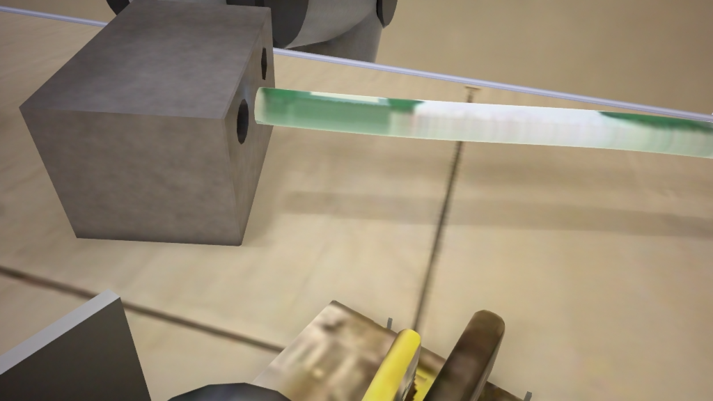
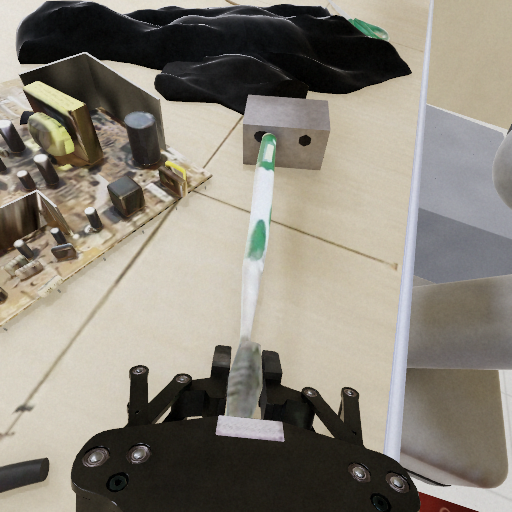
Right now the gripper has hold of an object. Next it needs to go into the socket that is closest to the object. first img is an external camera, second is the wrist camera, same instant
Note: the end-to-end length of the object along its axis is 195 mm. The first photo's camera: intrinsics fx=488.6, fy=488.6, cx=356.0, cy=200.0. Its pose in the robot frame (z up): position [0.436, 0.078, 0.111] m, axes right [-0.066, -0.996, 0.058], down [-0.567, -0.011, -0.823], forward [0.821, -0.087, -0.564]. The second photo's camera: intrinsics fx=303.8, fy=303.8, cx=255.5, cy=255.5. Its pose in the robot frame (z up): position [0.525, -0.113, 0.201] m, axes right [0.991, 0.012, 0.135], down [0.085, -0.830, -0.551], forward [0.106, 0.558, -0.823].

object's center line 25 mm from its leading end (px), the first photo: (357, 113)
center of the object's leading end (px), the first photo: (258, 105)
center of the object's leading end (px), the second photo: (269, 138)
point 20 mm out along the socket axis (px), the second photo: (260, 153)
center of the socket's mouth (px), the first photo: (243, 121)

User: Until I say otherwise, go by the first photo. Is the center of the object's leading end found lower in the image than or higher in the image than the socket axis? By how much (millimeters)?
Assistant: 4.3 mm higher

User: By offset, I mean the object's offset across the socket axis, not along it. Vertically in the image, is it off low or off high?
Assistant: High

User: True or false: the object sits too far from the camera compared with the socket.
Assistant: True

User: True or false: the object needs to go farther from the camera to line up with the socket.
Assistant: False
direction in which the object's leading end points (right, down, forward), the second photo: [0.10, -0.83, 0.55]
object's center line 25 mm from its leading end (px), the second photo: (266, 159)
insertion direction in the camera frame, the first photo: [-1.00, -0.05, -0.03]
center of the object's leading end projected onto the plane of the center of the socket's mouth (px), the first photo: (246, 104)
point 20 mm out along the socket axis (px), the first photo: (324, 126)
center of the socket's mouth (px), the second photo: (262, 137)
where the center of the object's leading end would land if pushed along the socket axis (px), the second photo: (269, 135)

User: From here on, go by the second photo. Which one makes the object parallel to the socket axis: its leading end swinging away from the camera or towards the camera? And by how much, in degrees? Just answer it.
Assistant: 1 degree away

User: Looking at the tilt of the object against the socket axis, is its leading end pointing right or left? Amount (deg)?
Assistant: 1 degree right
